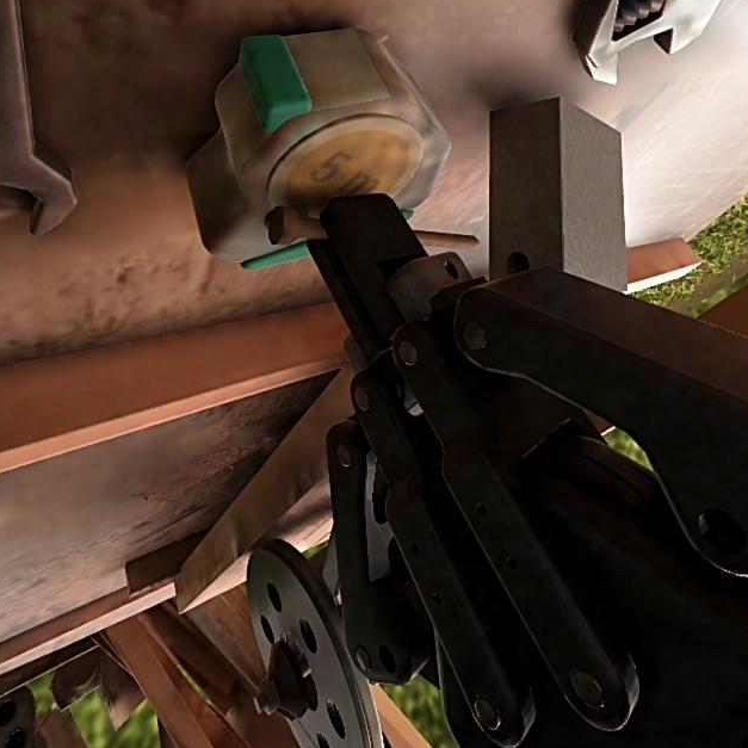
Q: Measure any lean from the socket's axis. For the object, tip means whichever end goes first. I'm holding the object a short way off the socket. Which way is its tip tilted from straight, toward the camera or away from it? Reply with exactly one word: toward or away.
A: toward
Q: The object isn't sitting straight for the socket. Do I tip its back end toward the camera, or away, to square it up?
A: Toward
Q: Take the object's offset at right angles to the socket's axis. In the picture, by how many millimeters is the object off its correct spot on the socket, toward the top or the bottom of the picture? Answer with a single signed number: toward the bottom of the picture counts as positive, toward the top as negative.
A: -6.6 mm
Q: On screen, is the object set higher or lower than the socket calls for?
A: higher
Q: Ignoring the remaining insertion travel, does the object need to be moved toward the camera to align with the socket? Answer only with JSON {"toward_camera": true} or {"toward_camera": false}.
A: {"toward_camera": true}
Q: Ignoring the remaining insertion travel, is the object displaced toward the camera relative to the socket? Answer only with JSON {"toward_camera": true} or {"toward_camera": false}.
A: {"toward_camera": false}
